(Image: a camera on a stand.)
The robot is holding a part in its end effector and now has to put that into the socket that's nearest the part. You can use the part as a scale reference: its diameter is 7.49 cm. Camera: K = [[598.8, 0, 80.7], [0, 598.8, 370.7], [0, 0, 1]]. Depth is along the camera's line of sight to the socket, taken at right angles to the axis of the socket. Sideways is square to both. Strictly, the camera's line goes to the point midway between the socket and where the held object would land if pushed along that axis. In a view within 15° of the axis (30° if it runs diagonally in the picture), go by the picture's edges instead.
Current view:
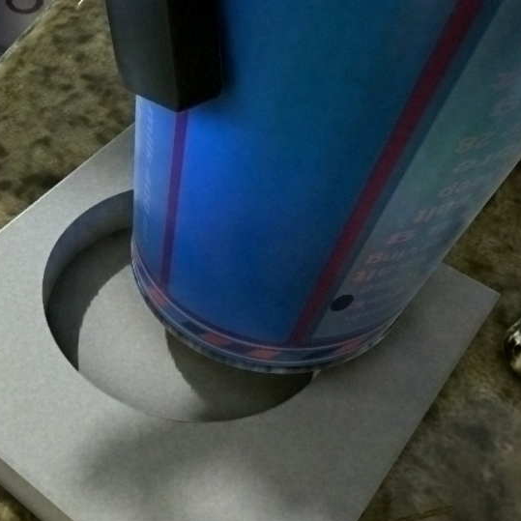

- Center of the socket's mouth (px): [189, 288]
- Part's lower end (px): [267, 251]
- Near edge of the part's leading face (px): [232, 366]
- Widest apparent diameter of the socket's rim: 299 px
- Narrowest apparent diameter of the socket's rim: 234 px
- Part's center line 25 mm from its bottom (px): [290, 186]
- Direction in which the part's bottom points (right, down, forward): [0.06, 0.45, 0.89]
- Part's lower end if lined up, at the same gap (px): [191, 280]
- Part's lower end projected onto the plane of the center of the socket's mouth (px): [263, 260]
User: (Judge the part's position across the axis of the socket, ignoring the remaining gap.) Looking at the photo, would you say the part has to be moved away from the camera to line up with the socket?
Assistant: No
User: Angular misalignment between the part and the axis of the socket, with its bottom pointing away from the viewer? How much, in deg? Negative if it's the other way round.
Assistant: 4.5
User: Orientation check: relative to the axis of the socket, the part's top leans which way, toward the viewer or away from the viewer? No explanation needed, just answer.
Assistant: Toward
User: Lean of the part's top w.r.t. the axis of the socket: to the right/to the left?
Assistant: Left
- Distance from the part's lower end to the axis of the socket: 24.0 mm
